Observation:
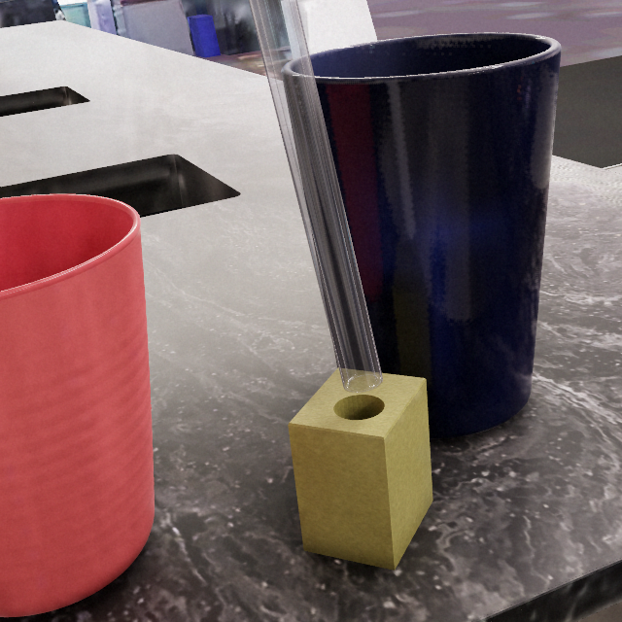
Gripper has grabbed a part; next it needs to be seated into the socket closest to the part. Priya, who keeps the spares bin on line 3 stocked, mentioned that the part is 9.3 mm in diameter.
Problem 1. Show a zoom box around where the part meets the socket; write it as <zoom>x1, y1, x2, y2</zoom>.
<zoom>260, 250, 500, 490</zoom>
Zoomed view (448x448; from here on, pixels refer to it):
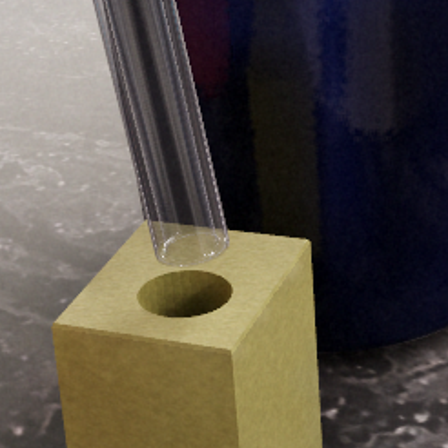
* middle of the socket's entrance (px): (184, 293)
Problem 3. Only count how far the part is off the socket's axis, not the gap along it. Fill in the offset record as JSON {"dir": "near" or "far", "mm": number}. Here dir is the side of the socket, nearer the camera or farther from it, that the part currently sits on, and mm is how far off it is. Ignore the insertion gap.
{"dir": "near", "mm": 4}
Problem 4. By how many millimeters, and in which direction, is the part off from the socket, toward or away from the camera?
4 mm toward the camera
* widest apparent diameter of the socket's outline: 96 px
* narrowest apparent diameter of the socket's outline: 47 px
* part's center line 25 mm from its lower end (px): (148, 64)
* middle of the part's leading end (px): (192, 248)
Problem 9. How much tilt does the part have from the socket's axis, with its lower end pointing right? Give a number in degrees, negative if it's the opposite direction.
7
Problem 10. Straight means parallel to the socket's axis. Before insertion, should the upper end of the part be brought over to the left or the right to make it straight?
right
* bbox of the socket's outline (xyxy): [137, 270, 232, 317]
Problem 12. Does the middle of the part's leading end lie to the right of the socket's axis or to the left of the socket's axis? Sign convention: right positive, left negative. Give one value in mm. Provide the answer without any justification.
1
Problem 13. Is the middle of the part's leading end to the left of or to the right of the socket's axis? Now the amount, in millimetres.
right, 1 mm
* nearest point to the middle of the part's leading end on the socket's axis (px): (179, 233)
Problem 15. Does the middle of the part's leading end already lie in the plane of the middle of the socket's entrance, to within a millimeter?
no
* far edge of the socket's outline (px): (182, 270)
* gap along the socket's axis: 9 mm
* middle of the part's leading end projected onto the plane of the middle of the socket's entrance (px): (197, 309)
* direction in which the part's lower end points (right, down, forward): [0.23, 0.90, 0.38]
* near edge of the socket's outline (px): (186, 317)
